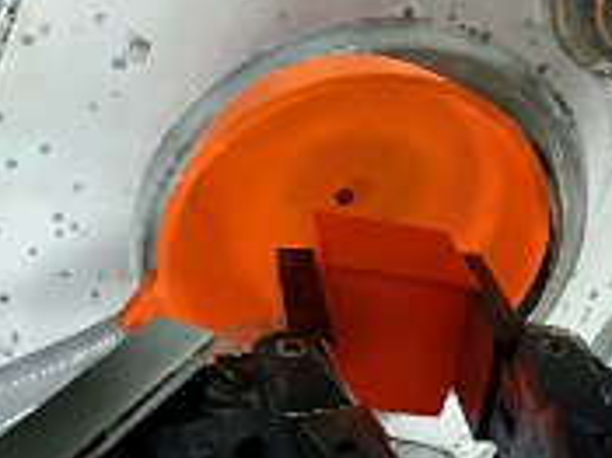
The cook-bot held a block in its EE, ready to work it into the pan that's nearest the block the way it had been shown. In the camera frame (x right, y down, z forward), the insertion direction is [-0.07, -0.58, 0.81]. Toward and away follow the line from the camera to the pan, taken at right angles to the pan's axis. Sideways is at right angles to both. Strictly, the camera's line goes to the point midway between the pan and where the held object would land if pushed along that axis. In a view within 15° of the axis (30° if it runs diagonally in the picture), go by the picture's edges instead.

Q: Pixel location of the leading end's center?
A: (366, 280)
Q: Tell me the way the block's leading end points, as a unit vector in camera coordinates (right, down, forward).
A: [0.02, -0.39, 0.92]
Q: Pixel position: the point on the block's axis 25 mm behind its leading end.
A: (384, 338)
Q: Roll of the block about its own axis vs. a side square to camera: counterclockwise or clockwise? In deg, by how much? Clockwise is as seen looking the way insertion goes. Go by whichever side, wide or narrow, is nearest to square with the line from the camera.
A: Clockwise, 29.8°
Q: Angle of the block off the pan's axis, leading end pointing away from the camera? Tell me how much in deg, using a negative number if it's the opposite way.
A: 13.3
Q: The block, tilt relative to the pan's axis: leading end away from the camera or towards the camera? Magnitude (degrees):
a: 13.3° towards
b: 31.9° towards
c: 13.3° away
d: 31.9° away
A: c
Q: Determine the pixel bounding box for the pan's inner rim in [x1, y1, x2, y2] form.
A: [169, 85, 537, 391]
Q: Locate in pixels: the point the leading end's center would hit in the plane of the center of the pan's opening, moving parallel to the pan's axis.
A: (358, 259)
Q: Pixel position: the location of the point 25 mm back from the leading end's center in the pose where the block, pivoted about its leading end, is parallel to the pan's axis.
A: (393, 360)
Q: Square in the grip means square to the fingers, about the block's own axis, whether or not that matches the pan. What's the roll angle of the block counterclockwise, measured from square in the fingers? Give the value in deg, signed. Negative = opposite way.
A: -8.3
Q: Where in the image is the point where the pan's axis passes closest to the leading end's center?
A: (367, 280)
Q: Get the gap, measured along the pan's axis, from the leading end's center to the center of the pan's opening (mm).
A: 8 mm
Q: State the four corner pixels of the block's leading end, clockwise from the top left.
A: (312, 207), (449, 229), (414, 348), (285, 329)
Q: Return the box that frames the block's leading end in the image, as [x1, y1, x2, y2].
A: [285, 207, 449, 348]
